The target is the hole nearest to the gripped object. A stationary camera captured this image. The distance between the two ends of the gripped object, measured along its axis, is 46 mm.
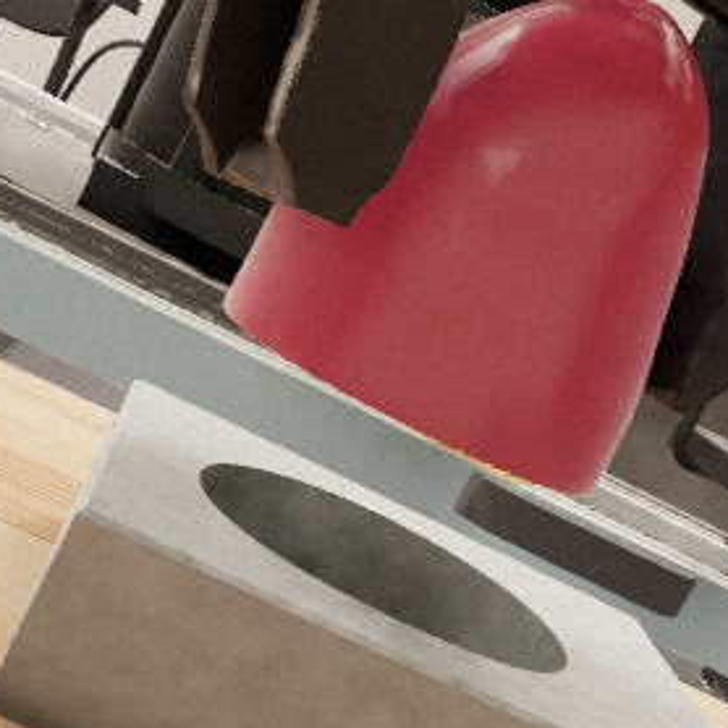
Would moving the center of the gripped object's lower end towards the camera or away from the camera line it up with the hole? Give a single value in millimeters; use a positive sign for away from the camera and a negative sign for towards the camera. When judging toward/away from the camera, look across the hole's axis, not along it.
+2.1
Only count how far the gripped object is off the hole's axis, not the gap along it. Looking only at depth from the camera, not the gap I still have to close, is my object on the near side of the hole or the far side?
It's on the near side.
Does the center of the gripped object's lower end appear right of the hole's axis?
No
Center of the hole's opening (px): x=386, y=562
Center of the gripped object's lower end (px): x=408, y=396
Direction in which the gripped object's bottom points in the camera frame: [-0.46, 0.87, 0.17]
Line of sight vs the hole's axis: 77.5 degrees
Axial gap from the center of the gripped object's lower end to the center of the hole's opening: 16.8 mm
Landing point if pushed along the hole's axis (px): x=334, y=539
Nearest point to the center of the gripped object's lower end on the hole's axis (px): x=460, y=421
